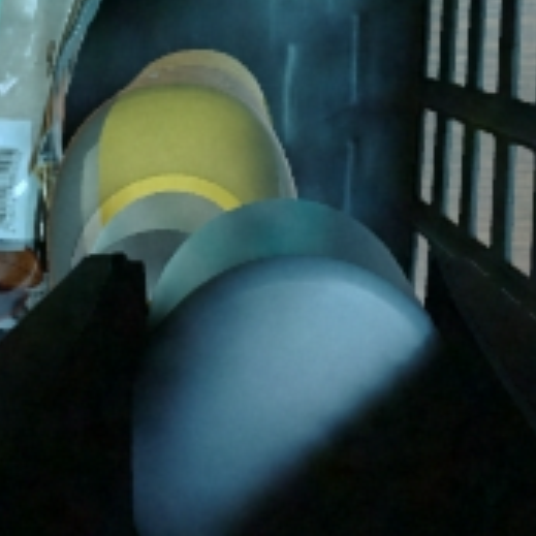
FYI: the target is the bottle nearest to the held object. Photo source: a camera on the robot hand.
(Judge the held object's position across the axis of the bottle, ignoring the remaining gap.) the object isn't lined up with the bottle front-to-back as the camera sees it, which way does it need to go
back, away from the camera

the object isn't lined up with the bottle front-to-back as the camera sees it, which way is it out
forward, toward the camera

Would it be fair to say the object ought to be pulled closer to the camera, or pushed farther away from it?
pushed

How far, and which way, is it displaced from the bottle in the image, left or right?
15.6 mm right

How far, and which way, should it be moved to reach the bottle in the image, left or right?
15.6 mm left

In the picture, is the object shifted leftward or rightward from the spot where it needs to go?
It's shifted rightward.
